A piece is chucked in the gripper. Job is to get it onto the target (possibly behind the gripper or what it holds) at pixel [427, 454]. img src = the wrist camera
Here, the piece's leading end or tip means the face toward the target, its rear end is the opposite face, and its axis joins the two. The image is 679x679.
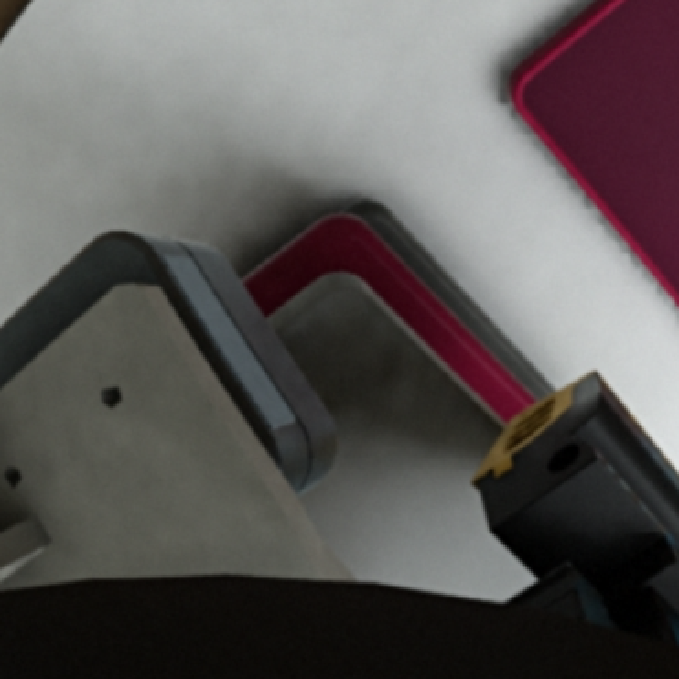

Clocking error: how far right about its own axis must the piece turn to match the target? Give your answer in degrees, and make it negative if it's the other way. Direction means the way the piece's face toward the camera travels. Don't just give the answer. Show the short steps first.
Across its leading end, its midline runs from [310, 577] to [520, 435]
Matched to the target, that would run from [312, 578] to [518, 433]
So it's rolled about 1° right
So: -1
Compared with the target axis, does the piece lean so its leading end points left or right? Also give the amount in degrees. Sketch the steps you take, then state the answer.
Leading end at [411, 511]
10 mm back along its center line: [421, 540]
If it were straight, that would be at [417, 541]
The difference has a component of 3.7 px right
At about 4.12 px/mm, that's 3.7 / 4.12 = 0.9 mm
Its rear end leans asin(0.9 / 10) = 5° that way, so its leading end points left
So: left, 5 degrees
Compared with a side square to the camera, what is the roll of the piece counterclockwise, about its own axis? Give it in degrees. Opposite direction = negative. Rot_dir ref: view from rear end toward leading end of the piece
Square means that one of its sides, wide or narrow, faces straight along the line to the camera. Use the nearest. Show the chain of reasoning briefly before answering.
Across its leading end, its midline runs from [310, 577] to [520, 435]
Square to the camera, that would run from [283, 550] to [537, 468]
So it's rolled about 24° counterclockwise
So: 24
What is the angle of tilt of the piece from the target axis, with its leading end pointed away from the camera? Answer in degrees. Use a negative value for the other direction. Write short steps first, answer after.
Leading end at [411, 511]
10 mm back along its center line: [421, 540]
If it were straight, that would be at [417, 541]
The difference has a component of 0.1 px toward the camera
At about 2.5 px/mm, that's 0.1 / 2.5 = 0.0 mm
Its rear end leans asin(0.0 / 10) = 0° that way
So: 0
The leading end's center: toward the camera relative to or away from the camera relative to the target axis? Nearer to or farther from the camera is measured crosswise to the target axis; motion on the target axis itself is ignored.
toward
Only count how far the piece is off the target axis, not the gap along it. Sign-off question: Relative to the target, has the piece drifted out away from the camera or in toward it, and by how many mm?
In toward the camera, 16.8 mm
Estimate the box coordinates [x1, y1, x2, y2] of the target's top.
[154, 218, 635, 601]
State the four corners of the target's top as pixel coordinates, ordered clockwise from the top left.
[154, 368], [350, 218], [635, 507], [478, 601]
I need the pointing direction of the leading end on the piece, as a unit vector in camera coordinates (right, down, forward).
[-0.26, -0.45, 0.85]
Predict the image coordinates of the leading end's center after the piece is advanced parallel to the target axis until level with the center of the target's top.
[392, 420]
